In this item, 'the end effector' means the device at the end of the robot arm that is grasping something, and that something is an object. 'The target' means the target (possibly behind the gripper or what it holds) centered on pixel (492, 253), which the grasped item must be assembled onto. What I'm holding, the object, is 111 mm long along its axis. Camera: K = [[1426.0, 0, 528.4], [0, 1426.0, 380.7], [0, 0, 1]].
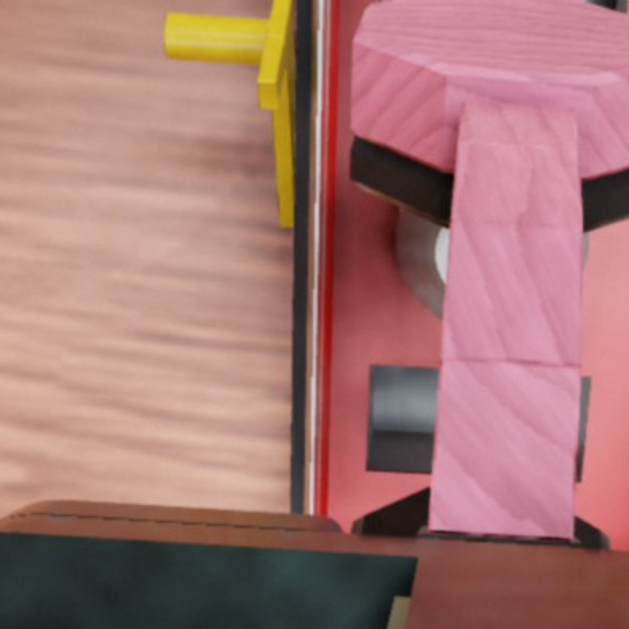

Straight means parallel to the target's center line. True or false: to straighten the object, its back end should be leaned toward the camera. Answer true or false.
true

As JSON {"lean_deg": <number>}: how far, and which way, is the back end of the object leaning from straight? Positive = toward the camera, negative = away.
{"lean_deg": -5}
